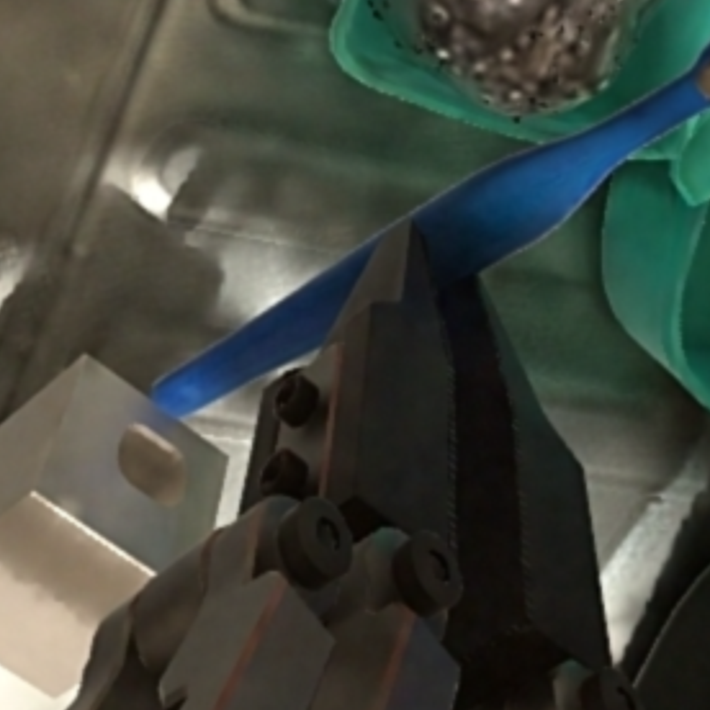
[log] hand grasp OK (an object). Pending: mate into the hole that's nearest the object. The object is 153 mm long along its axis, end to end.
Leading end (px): [166, 401]
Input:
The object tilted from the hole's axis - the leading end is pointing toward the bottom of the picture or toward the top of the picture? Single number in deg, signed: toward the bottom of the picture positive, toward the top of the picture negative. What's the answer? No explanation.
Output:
-5
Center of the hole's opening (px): [153, 464]
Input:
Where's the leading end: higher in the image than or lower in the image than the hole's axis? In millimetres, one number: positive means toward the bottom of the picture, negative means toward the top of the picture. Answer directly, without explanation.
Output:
-7.6
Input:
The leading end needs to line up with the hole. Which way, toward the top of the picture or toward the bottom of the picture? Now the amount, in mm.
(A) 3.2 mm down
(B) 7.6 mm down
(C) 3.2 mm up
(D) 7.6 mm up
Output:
B
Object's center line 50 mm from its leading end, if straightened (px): [341, 266]
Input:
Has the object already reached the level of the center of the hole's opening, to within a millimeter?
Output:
Yes
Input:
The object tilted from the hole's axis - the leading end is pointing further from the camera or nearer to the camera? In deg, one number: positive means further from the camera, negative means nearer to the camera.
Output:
+11
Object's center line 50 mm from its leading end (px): [325, 309]
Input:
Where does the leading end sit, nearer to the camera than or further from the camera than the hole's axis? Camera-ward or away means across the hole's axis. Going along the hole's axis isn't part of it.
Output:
Further
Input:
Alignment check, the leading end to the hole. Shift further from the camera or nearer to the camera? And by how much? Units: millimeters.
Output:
Nearer, 10.1 mm
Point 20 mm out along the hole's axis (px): [222, 413]
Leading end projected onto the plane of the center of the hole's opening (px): [164, 403]
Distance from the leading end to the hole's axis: 12.7 mm
